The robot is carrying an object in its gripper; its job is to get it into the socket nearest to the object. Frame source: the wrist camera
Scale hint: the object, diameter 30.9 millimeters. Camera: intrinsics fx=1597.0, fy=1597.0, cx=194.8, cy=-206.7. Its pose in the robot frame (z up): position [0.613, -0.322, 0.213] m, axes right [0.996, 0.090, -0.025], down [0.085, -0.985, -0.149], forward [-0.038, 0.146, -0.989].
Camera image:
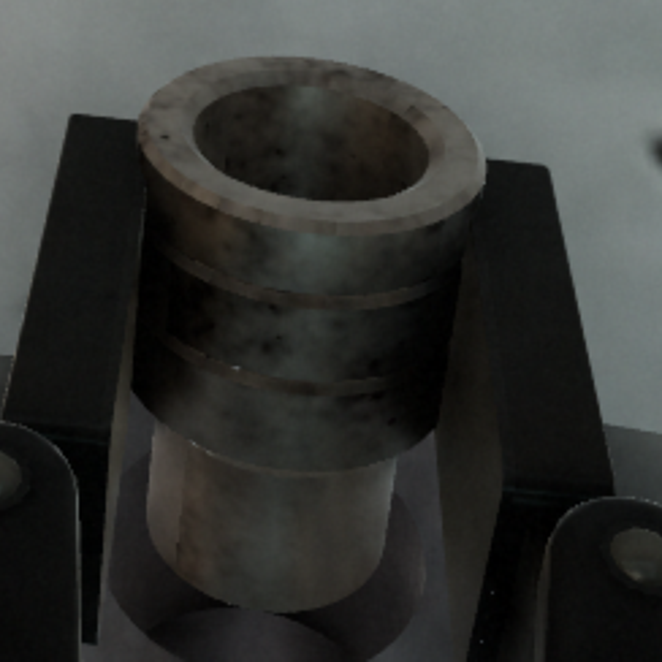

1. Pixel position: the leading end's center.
(264,524)
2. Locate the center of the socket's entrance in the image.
(261,542)
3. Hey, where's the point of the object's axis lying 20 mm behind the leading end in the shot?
(285,347)
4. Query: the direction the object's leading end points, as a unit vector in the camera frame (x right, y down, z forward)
[-0.09, 0.95, 0.29]
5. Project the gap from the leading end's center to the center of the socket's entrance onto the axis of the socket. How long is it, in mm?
3 mm
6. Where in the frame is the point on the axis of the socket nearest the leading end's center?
(263,521)
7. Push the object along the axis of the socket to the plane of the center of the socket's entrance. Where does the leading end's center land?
(262,545)
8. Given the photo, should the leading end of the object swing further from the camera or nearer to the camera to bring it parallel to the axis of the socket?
Further
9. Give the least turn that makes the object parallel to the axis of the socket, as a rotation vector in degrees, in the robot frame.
[3, 0, 1]
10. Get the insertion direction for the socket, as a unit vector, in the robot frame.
[0.00, -0.88, -0.47]
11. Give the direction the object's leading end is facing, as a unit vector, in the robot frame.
[-0.02, -0.91, -0.42]
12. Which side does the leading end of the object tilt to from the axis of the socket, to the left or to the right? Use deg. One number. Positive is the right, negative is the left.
-1
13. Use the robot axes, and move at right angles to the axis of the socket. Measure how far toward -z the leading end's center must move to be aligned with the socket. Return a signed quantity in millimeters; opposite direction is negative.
0
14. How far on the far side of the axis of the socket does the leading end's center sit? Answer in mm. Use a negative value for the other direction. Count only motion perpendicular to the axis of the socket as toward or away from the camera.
0
